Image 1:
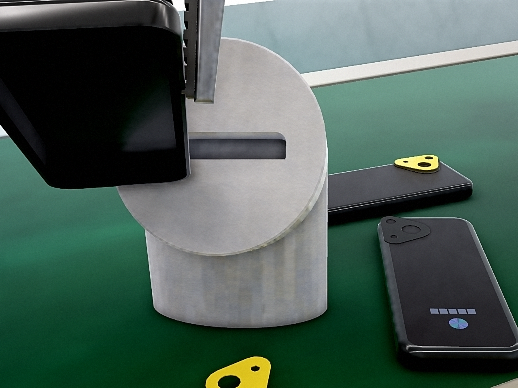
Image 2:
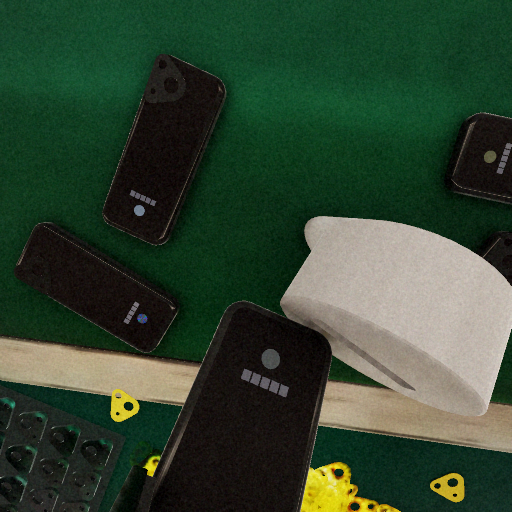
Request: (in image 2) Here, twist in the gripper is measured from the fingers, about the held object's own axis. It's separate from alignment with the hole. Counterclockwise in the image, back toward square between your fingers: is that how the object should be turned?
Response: No
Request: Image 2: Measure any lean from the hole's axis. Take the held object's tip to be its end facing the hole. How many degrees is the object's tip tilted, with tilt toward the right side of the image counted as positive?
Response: -14°
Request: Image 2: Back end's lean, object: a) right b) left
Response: a
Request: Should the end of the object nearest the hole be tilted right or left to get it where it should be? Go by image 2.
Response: right
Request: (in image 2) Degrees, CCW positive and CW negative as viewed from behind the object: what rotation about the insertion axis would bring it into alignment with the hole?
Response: -6°
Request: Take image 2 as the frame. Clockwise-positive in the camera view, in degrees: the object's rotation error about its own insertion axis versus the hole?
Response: -6°
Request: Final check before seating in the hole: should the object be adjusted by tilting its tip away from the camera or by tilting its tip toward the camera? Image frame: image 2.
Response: It should be adjusted by tilting its tip 7° toward the camera.
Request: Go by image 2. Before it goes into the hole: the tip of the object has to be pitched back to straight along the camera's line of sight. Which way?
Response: Toward the lens
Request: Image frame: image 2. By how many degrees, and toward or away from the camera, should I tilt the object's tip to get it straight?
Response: 7 degrees, toward the camera.
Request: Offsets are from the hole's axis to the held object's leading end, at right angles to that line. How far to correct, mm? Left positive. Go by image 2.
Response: -33.8 mm
